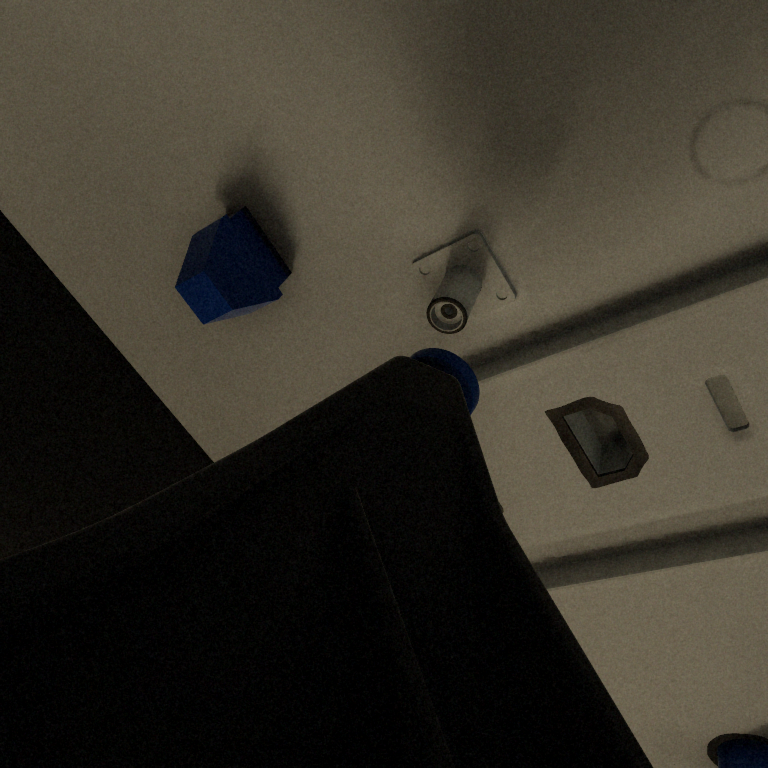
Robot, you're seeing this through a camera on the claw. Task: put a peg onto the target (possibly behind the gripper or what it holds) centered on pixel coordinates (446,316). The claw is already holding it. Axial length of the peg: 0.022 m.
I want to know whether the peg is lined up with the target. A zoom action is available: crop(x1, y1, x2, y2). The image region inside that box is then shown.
crop(400, 280, 570, 450)
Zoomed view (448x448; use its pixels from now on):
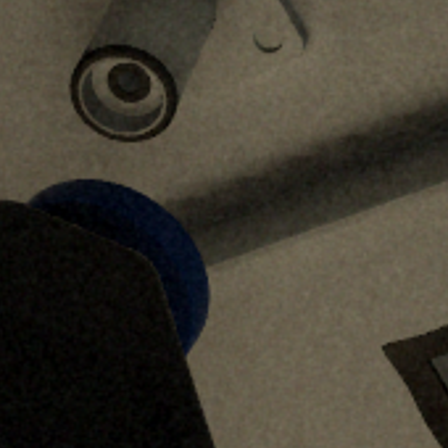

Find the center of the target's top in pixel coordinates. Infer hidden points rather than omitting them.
x=122, y=97

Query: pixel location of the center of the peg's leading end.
x=107, y=276

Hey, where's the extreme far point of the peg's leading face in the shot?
x=69, y=355

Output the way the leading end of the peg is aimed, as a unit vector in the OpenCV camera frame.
[0.43, -0.45, 0.78]

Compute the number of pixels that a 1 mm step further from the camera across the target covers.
11.2

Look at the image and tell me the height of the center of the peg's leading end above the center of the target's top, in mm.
22

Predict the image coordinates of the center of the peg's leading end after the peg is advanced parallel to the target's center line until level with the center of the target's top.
x=177, y=112

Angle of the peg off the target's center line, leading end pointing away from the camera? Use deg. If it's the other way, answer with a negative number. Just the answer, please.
+3

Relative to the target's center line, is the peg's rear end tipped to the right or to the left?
Left
